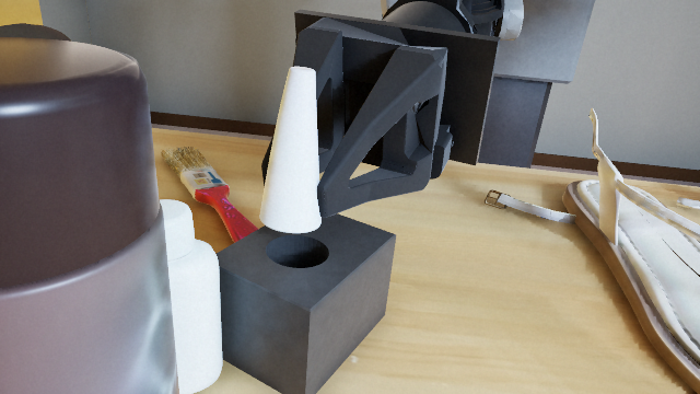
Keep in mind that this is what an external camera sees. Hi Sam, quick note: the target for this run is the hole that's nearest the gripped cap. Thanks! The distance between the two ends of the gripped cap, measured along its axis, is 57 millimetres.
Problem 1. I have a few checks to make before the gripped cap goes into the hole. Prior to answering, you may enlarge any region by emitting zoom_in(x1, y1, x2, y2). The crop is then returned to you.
zoom_in(170, 0, 450, 280)
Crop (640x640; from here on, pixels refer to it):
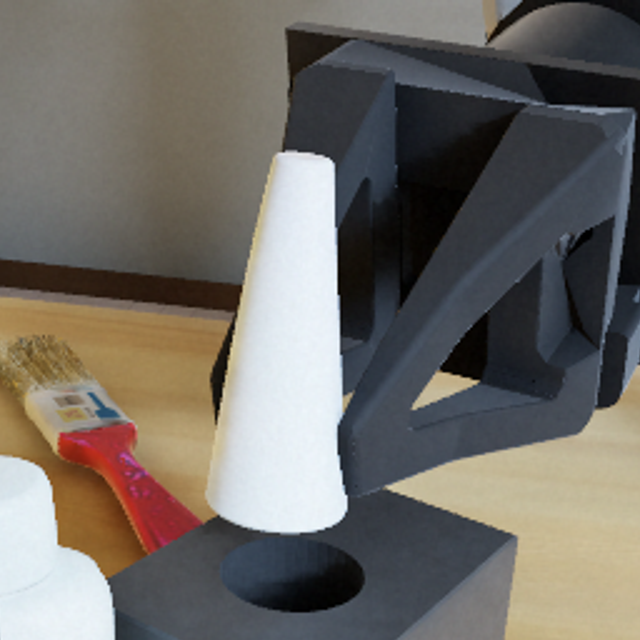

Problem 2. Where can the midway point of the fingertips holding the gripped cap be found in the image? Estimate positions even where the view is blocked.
[283, 437]

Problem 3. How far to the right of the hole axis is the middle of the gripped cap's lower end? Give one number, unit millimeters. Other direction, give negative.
-3

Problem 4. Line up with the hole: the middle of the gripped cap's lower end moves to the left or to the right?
Right

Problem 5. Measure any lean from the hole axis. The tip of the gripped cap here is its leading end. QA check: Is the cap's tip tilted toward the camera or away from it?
The tip is tilted 4° toward the camera.

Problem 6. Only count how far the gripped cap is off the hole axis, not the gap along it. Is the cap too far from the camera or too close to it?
Too far from the camera, by 5 mm.

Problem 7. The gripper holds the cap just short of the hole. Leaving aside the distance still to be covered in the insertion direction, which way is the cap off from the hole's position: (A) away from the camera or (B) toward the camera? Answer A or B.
A

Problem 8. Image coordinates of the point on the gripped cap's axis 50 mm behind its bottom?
[300, 200]

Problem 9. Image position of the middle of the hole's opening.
[292, 572]

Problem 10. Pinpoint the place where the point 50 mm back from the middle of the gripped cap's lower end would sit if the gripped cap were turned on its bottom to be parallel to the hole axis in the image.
[287, 204]

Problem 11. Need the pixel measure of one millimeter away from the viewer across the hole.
3.2

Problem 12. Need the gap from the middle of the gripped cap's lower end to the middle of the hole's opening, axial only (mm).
10 mm

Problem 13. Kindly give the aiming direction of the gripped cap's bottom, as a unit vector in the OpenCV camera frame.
[-0.12, 0.93, 0.36]

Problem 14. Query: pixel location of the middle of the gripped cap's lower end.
[276, 505]

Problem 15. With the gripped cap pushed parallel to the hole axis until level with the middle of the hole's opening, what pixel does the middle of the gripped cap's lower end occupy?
[274, 556]

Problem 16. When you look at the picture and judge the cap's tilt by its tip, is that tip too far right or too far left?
The tip is too far left.

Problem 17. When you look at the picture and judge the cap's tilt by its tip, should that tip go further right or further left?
The tip should go further right.
